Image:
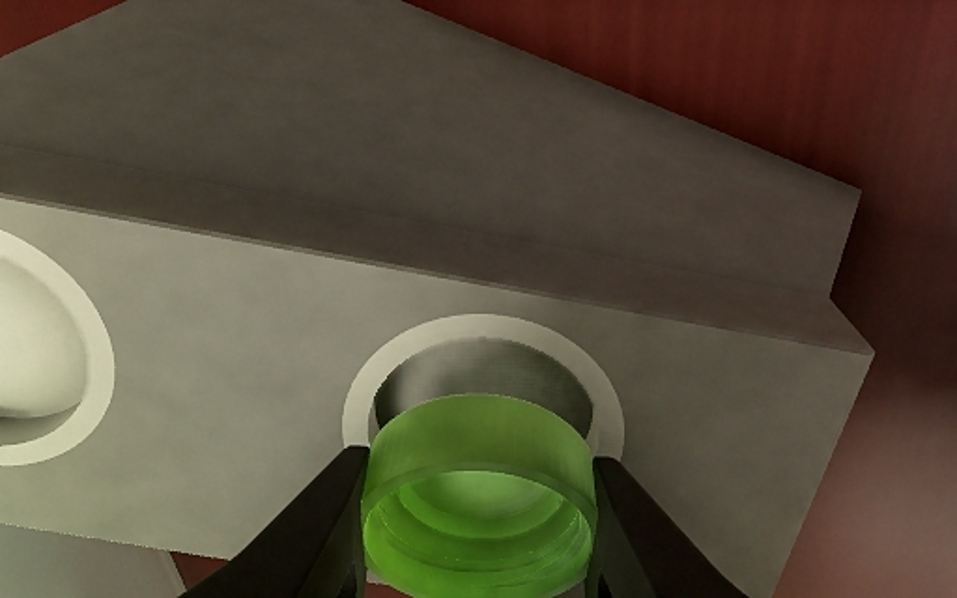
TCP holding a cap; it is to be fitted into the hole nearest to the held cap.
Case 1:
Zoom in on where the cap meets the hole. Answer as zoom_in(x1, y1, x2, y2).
zoom_in(210, 128, 680, 598)
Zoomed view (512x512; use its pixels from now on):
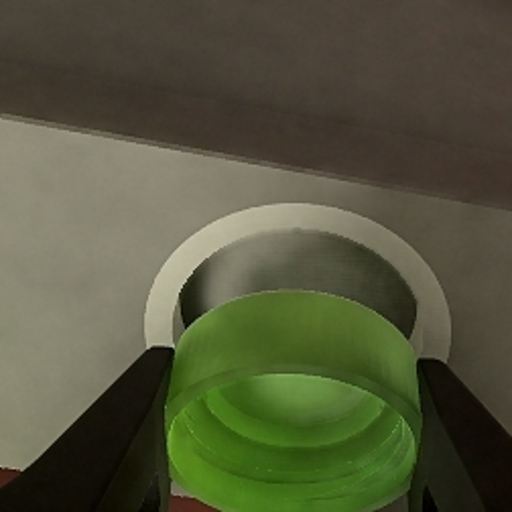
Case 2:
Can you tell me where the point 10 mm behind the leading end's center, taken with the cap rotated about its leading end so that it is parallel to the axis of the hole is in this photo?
[293, 417]
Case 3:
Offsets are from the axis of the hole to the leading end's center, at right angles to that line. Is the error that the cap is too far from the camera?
Yes
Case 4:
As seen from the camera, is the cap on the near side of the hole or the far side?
far
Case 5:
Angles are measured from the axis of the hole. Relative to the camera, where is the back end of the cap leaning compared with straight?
Away from the camera
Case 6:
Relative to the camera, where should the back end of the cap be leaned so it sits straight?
Toward the camera
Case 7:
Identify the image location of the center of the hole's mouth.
[297, 336]
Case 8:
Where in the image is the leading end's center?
[295, 367]
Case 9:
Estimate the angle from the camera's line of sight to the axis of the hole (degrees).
33.0
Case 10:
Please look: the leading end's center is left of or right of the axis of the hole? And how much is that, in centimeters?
0.0 cm
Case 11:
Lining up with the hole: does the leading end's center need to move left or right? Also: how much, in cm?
0.0 cm
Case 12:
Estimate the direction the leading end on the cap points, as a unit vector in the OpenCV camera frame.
[0.02, -0.62, 0.78]
